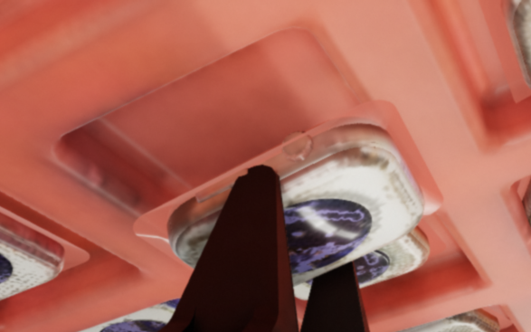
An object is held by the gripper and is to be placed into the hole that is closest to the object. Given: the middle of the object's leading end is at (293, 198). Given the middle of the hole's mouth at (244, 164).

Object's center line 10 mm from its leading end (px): (307, 239)
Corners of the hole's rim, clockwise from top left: (35, 147), (307, 17), (421, 179), (206, 256)
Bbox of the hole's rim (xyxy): [35, 17, 421, 256]
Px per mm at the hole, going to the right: 4.8
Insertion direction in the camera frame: [-0.10, -0.83, 0.55]
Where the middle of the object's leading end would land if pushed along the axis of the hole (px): (288, 158)

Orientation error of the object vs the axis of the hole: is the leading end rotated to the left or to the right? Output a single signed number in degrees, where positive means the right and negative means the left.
-8

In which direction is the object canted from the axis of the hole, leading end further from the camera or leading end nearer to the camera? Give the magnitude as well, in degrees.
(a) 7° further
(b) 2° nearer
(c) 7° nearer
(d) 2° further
d

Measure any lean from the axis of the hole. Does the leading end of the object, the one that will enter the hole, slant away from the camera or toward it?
away

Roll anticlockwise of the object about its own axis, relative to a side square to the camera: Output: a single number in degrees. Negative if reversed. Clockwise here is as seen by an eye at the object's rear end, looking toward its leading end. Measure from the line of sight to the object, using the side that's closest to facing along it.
15

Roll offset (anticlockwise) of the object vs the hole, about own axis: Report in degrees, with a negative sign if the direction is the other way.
-3

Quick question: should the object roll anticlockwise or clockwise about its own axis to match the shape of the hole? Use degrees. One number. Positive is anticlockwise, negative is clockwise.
3

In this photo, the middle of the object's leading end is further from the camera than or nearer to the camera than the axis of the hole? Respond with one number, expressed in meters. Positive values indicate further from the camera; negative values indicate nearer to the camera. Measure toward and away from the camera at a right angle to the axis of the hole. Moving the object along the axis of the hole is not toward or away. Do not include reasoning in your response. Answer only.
0.000
